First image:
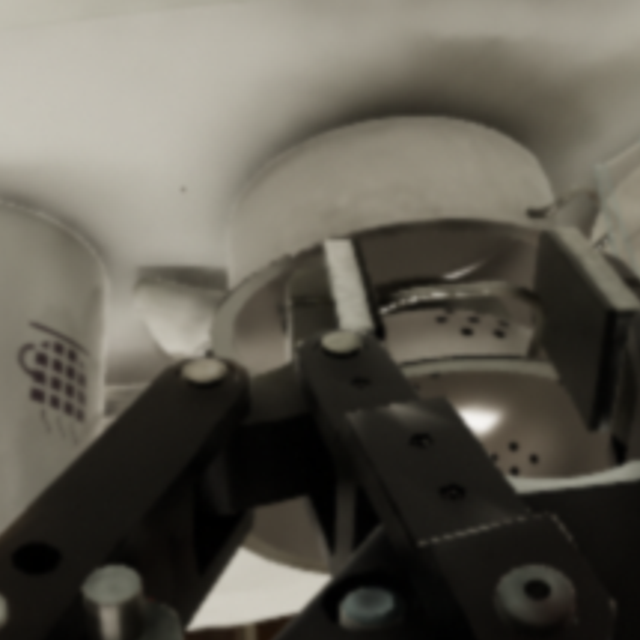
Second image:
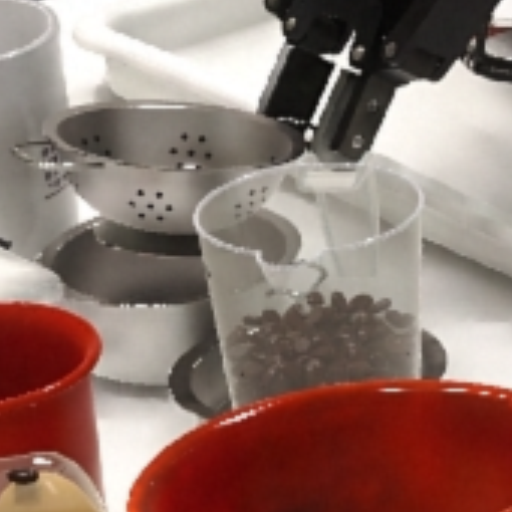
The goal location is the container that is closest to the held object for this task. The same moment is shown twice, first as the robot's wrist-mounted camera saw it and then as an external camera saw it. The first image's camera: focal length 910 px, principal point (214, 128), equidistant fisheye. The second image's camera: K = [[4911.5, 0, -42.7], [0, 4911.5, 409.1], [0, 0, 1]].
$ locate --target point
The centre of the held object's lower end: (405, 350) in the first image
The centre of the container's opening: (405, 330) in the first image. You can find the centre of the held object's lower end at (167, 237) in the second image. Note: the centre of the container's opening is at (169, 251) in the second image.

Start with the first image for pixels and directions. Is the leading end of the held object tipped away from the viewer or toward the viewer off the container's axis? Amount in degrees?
11.4° away
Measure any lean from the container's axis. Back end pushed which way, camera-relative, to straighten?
Away from the camera.
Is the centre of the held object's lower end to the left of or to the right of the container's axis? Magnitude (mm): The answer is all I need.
1 mm left
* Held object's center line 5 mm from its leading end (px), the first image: (407, 366)
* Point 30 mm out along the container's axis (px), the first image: (420, 440)
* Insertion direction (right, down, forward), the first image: [-0.02, -0.77, 0.64]
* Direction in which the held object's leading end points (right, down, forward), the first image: [0.02, -0.63, 0.78]
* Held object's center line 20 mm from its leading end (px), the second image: (170, 186)
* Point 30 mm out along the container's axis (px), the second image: (161, 178)
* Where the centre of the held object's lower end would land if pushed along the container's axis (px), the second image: (168, 251)
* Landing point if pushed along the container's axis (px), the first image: (402, 330)
